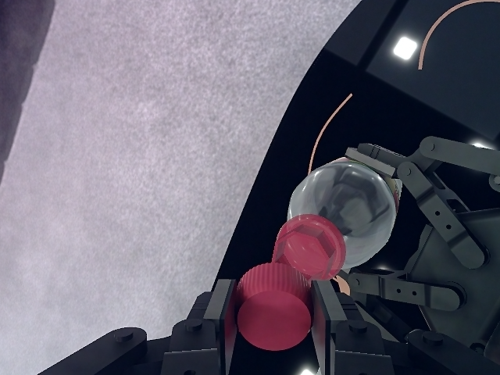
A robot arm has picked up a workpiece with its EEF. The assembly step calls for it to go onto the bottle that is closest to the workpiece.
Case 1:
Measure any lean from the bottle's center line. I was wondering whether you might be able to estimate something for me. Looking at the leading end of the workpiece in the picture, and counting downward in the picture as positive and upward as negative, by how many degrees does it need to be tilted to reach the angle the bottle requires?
+11°
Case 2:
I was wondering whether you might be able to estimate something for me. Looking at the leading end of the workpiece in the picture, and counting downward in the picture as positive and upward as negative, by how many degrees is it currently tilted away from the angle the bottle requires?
-11°
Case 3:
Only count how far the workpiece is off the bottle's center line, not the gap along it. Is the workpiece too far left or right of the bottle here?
left
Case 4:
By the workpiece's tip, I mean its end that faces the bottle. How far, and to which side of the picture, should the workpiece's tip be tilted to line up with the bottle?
19° to the right
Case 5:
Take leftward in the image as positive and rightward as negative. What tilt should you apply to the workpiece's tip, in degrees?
-19°
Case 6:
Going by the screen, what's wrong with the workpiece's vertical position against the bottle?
It's low
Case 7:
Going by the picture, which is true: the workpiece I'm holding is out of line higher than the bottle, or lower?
lower
